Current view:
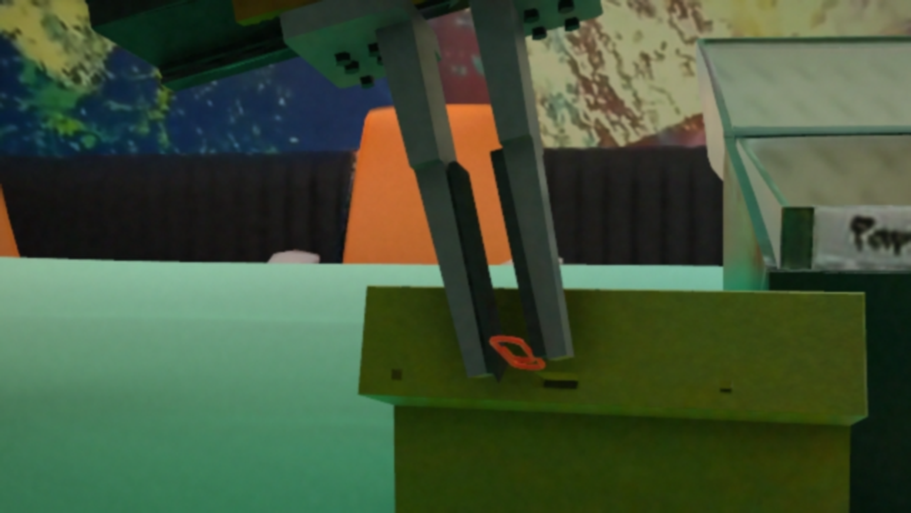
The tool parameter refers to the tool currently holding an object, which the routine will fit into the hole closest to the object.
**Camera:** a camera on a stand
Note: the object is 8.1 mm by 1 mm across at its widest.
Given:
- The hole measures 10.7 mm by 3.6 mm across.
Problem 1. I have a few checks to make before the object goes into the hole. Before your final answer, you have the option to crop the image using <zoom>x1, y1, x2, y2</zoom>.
<zoom>440, 280, 600, 440</zoom>
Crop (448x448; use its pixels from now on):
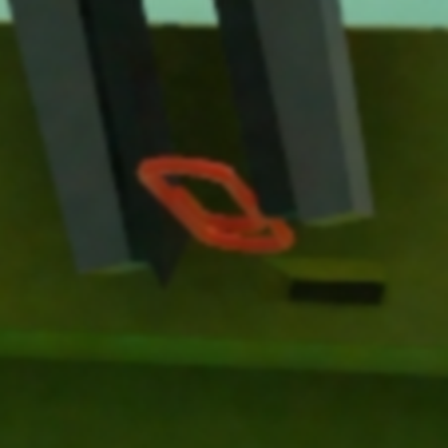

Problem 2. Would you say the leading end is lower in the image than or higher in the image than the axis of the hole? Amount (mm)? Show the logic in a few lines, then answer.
Leading end at (254, 246), hole at (320, 280)
Gap along the axis ≈ 5.9 mm
Pushed straight in, it lands at (266, 254)
Its miss has a component of 27.7 px toward the top of the picture
Scale that way ≈ 12.18 px/mm
Offset = 27.7 / 12.18 = 2.3 mm
=> higher, 2.3 mm

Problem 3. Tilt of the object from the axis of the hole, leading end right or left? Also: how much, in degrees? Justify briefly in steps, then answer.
Leading end at (254, 246)
20 mm back along its center line: (204, 188)
If it were straight, that would be at (208, 213)
The difference has a component of 4.6 px left
At about 13.34 px/mm, that's 4.6 / 13.34 = 0.3 mm
Its rear end leans asin(0.3 / 20) = 1° that way, so its leading end points right
=> right, 1°

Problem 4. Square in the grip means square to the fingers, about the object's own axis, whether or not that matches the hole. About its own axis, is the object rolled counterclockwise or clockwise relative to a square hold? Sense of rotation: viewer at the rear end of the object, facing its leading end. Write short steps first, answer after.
Across its leading end, its midline runs from (253, 252) to (254, 239)
Square in the fingers, that would run from (255, 252) to (253, 239)
So it's rolled about 15° clockwise
=> clockwise

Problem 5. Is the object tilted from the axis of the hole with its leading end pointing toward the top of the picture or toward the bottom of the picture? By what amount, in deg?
down, 5°
